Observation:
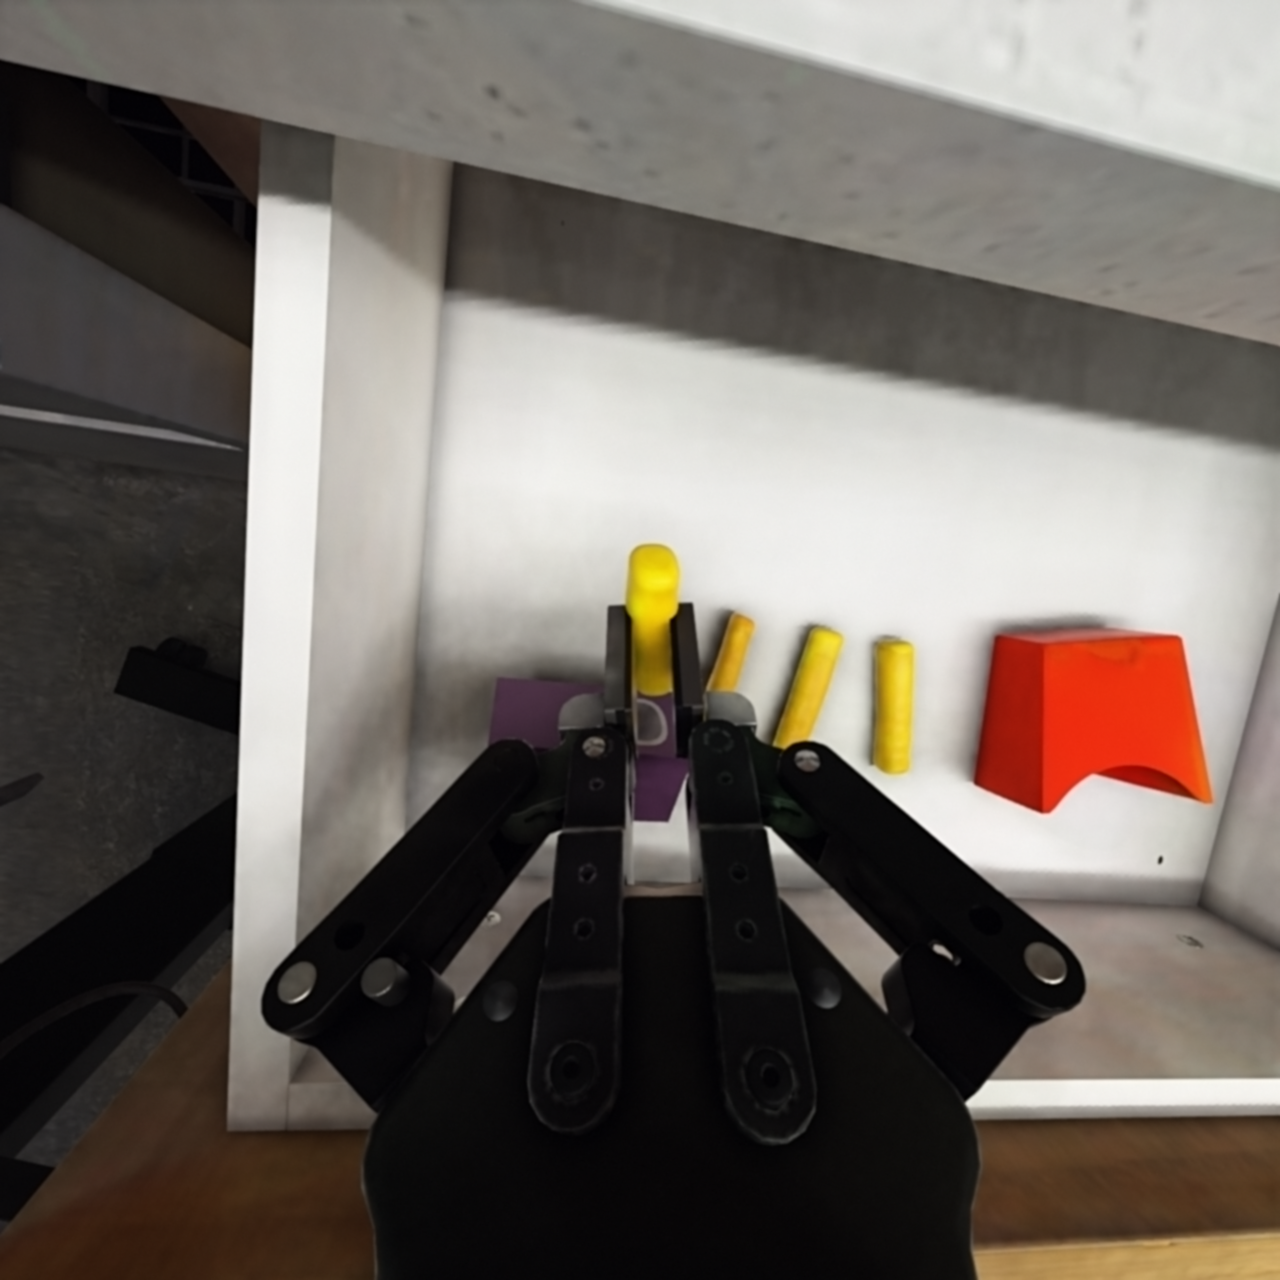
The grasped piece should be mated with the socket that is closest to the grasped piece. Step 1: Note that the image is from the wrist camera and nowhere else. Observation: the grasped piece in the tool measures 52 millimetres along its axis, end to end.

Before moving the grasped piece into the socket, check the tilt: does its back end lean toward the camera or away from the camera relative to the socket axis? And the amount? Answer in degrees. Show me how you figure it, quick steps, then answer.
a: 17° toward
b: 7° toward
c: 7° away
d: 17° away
If it were straight, the grasped piece would be seen about 51° from end-on
It's seen about 34° from end-on
Its back end leans 51 - 34 = 17° toward the camera, so its leading end points away from the camera
=> a
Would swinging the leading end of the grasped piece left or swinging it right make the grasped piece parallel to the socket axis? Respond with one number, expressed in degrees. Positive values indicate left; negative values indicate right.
+9
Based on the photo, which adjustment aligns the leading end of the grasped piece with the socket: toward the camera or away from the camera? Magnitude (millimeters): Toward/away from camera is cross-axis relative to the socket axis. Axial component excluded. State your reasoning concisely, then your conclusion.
Leading end at (652, 680), socket at (636, 719)
Gap along the axis ≈ 14.7 mm
Pushed straight in, it lands at (643, 713)
Its miss has a component of 7.6 px away from the camera
Scale that way ≈ 2.12 px/mm
Offset = 7.6 / 2.12 = 3.6 mm
=> 3.6 mm toward
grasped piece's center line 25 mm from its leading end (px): (653, 629)
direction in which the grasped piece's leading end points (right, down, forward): [0.01, 0.62, 0.79]
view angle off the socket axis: 47°
